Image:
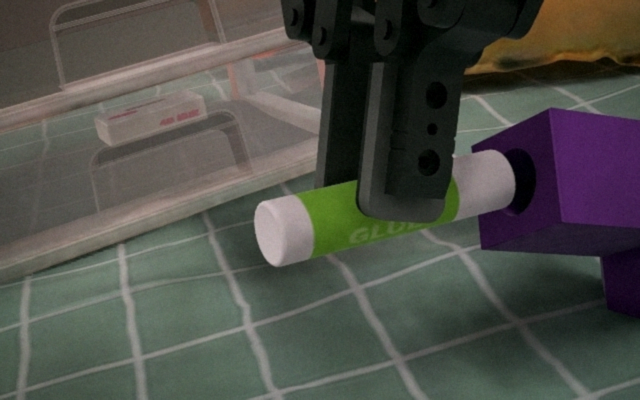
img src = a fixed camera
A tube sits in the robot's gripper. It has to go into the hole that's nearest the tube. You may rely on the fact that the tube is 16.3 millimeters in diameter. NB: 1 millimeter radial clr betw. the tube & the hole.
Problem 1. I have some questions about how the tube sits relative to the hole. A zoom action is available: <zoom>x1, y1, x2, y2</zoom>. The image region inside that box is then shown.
<zoom>330, 50, 590, 310</zoom>
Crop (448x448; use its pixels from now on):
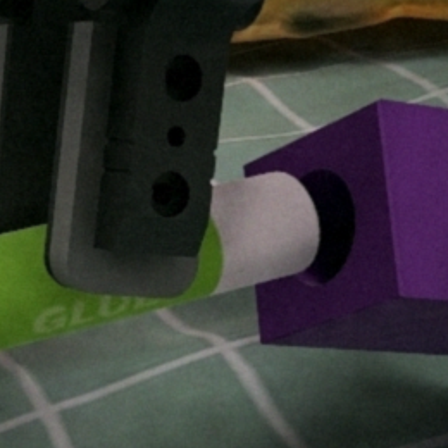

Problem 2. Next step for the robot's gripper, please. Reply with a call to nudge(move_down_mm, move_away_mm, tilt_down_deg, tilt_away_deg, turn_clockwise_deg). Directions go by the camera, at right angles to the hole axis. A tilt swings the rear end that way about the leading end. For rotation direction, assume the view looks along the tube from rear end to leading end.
nudge(0.5, -3.0, -16, 0, 0)
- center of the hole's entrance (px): [317, 227]
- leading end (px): [288, 221]
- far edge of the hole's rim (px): [281, 223]
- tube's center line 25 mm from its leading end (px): [157, 253]
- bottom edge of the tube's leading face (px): [295, 272]
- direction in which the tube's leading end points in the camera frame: [0.87, -0.21, 0.44]
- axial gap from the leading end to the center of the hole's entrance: 3.3 mm
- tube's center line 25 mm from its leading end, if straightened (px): [156, 208]
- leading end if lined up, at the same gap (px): [300, 225]
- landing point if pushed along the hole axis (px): [305, 223]
